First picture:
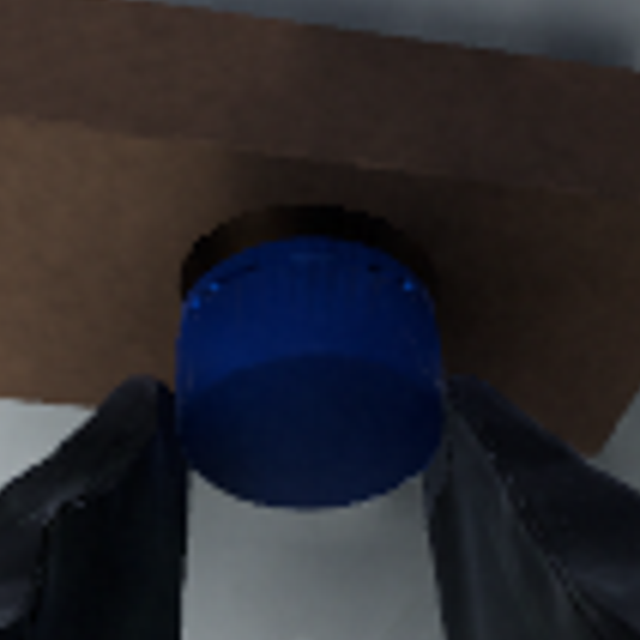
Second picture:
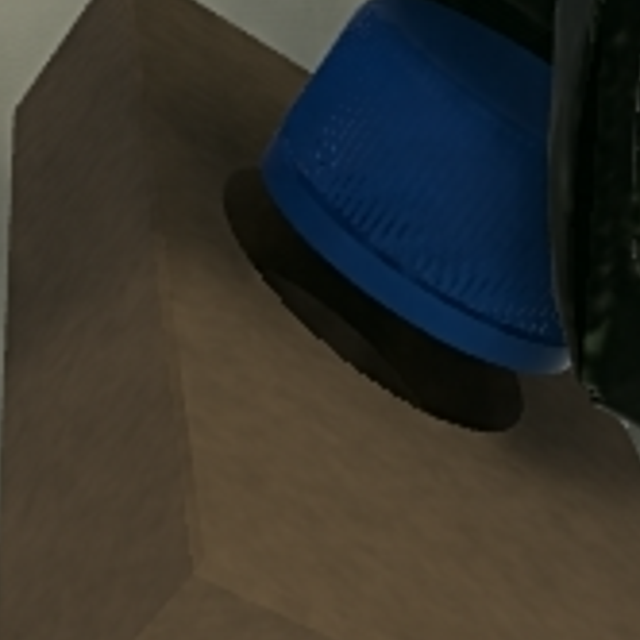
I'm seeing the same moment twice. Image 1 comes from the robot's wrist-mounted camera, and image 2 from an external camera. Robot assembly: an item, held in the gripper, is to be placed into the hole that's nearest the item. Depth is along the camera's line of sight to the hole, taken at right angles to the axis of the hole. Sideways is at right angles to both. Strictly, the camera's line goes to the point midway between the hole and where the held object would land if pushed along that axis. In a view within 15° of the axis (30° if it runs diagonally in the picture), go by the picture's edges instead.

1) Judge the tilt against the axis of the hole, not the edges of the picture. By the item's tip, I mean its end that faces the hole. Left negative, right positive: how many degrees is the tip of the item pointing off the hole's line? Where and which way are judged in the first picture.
-3°
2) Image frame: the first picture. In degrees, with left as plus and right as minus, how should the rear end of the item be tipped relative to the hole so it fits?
+3°
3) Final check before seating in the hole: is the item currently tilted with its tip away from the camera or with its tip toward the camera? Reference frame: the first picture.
It is tilted with its tip 5° away from the camera.
